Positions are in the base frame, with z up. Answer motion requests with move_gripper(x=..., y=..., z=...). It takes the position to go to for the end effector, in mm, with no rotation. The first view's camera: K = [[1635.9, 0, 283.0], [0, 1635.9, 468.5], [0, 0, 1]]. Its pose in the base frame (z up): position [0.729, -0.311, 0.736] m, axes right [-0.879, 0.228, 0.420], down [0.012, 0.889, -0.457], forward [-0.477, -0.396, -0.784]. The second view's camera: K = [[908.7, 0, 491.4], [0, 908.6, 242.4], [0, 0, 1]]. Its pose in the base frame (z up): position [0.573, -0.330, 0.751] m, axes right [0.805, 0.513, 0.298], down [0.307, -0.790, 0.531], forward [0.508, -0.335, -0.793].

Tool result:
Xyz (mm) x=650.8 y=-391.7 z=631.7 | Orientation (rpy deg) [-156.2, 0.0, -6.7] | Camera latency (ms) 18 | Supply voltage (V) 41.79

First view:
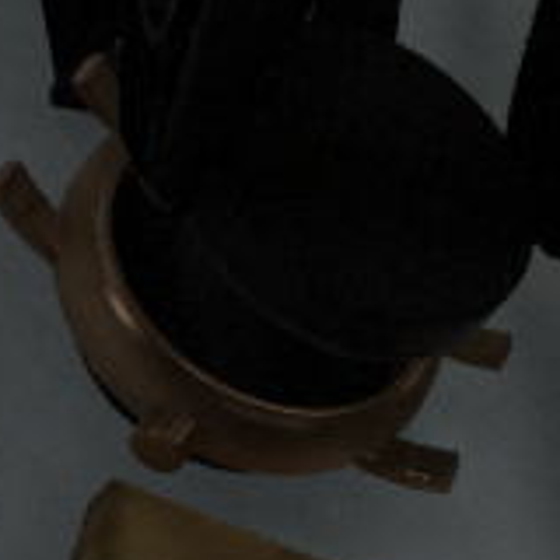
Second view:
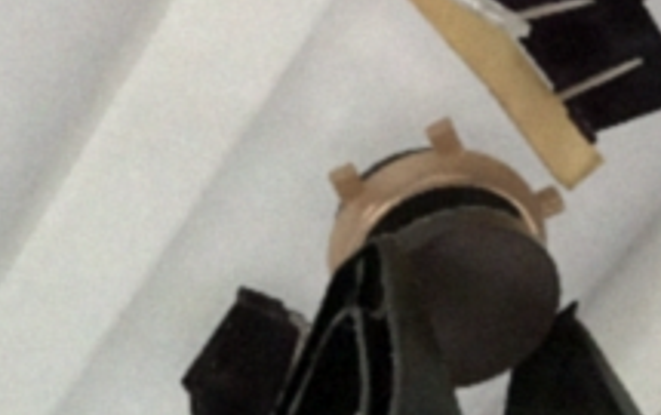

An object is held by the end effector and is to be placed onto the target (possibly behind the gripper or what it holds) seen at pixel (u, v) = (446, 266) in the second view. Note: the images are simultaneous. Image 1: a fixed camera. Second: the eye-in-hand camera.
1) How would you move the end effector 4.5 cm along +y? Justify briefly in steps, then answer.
Now at x=650.8 y=-391.7 z=631.7
Move by x=0.0 y=45.0 z=0.0
x: 650.8 + 0.0 = 650.8
y: -391.7 + 45.0 = -346.7
z: 631.7 + 0.0 = 631.7
Final answer: move_gripper(x=650.8, y=-346.7, z=631.7)
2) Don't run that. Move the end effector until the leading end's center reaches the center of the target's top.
move_gripper(x=652.8, y=-392.9, z=621.7)
